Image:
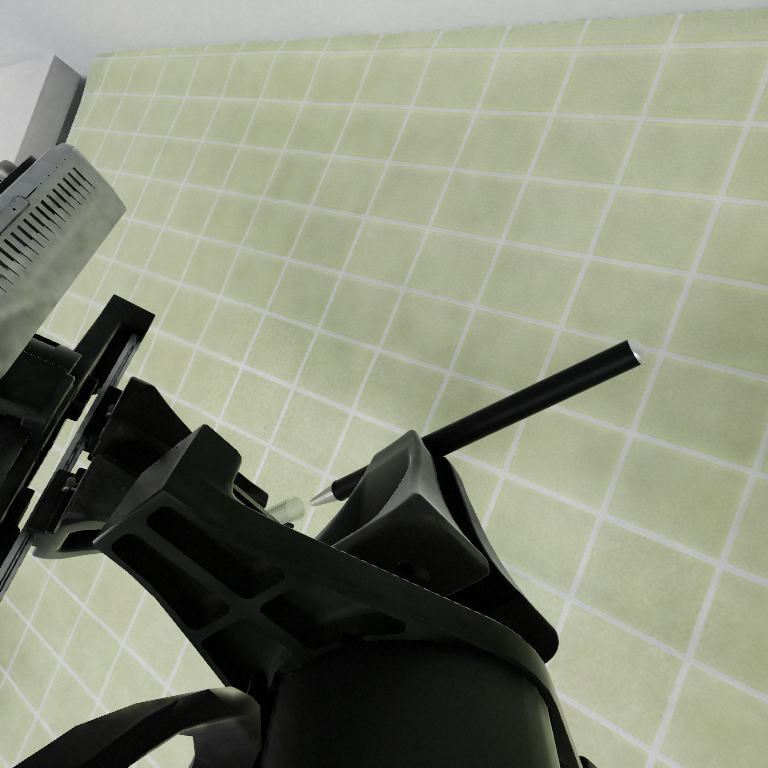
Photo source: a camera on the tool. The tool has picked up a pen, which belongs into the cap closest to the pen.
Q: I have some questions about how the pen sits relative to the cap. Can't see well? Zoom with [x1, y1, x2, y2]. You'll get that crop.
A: [270, 450, 370, 550]
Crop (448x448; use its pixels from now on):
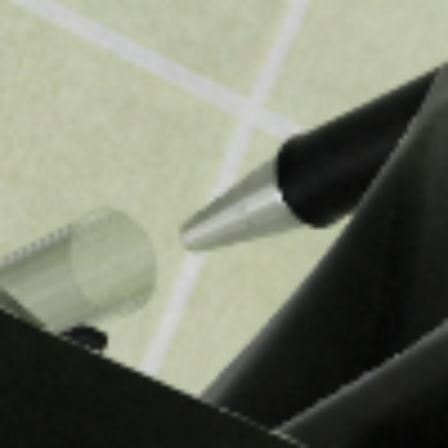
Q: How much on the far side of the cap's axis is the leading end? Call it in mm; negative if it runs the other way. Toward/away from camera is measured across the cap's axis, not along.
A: +8.0
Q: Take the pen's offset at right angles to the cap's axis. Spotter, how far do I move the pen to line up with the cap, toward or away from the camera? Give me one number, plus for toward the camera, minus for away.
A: +8.0 mm
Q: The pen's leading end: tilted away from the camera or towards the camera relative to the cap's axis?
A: Towards
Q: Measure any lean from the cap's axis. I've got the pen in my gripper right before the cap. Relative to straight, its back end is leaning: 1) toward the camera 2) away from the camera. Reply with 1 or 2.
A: 2
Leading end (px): (191, 237)
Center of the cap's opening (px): (113, 261)
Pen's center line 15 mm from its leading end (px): (306, 184)
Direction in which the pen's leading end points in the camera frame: [-0.74, 0.43, 0.52]
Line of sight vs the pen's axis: 46 deg
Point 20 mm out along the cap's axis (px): (255, 195)
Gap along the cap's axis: 1.5 mm
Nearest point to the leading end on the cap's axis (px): (123, 256)
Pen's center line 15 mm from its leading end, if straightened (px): (297, 188)
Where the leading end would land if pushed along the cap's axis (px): (181, 242)
